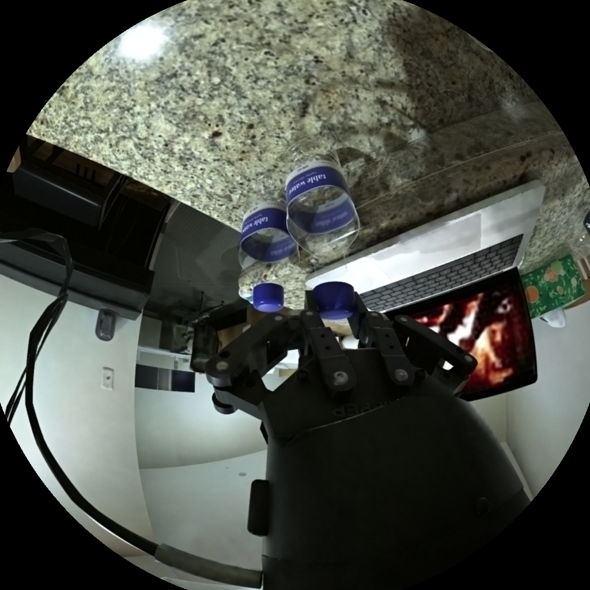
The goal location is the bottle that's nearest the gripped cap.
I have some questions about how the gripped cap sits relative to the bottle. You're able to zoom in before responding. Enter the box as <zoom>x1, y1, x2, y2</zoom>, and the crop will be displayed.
<zoom>290, 240, 390, 340</zoom>
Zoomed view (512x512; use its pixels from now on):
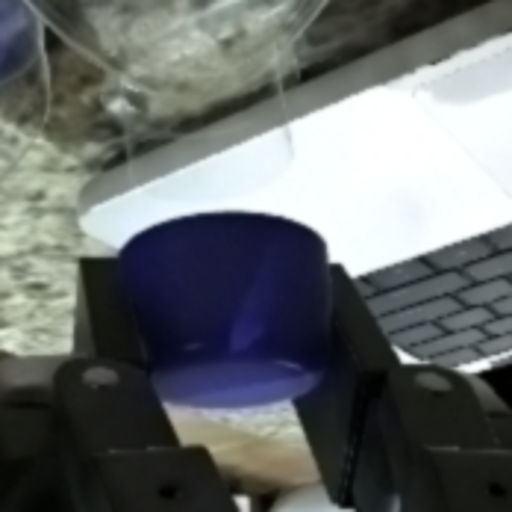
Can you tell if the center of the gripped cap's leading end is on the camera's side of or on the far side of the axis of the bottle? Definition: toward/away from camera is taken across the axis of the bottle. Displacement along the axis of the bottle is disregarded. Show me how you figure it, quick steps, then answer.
Leading end at (223, 256), bottle at (211, 165)
Gap along the axis ≈ 14.2 mm
Pushed straight on, it lands at (212, 171)
Its miss has a component of 6.4 px away from the camera
Scale that way ≈ 3.07 px/mm
Offset = 6.4 / 3.07 = 2.1 mm
Answer: Far side
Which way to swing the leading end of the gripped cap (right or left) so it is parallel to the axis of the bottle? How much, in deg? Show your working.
Leading end at (223, 256)
20 mm back along its center line: (228, 386)
If it were straight, that would be at (238, 386)
The difference has a component of 10.0 px left
At about 7.03 px/mm, that's 10.0 / 7.03 = 1.4 mm
Its tail end leans asin(1.4 / 20) = 4° that way, so its leading end points right
Answer: 4° left
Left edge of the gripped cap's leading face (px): (118, 262)
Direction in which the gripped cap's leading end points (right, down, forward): [0.03, -0.92, 0.38]
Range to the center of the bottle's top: 16.9 cm
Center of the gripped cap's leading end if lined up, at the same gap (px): (222, 250)
